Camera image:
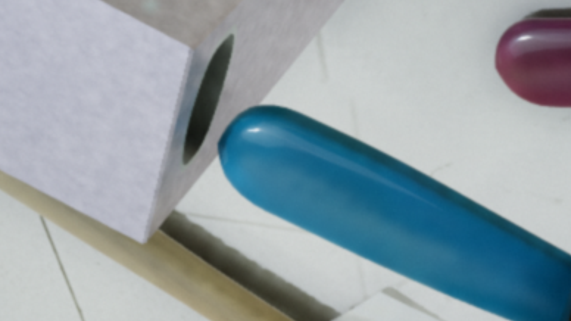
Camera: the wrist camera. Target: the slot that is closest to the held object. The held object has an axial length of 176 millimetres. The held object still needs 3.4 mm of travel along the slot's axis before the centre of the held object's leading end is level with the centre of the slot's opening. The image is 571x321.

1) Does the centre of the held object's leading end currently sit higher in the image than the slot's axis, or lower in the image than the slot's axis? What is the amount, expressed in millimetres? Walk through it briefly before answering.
Leading end at (223, 136), slot at (206, 103)
Gap along the axis ≈ 3.4 mm
Pushed straight in, it lands at (205, 127)
Its miss has a component of 21.9 px toward the bottom of the picture
Scale that way ≈ 6.09 px/mm
Offset = 21.9 / 6.09 = 3.6 mm
Answer: Lower, 3.6 mm

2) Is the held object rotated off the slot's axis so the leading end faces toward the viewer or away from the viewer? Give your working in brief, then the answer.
If it were straight, the held object would be seen about 78° from end-on
It's seen about 75° from end-on
Its rear end leans 78 - 75 = 3° toward the viewer, so its leading end points away from the viewer
Answer: Away

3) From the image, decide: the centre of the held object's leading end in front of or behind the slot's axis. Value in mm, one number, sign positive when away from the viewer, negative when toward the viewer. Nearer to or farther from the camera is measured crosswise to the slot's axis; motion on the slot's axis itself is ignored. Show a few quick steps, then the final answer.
Leading end at (223, 136), slot at (206, 103)
Gap along the axis ≈ 3.4 mm
Pushed straight in, it lands at (205, 127)
Its miss has a component of 10.1 px away from the viewer
Scale that way ≈ 1.4 px/mm
Offset = 10.1 / 1.4 = 7.2 mm
Answer: 7.2

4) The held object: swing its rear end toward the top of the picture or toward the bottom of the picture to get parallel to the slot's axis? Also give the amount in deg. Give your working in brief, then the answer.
Leading end at (223, 136)
50 mm back along its center line: (489, 270)
If it were straight, that would be at (486, 274)
The difference has a component of 5.8 px toward the top of the picture
At about 5.99 px/mm, that's 5.8 / 5.99 = 1.0 mm
Its rear end leans asin(1.0 / 50) = 1° that way, so its leading end points toward the bottom of the picture
Answer: Down, 1°

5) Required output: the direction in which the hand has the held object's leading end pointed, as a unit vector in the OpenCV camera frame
[-0.89, -0.45, 0.04]
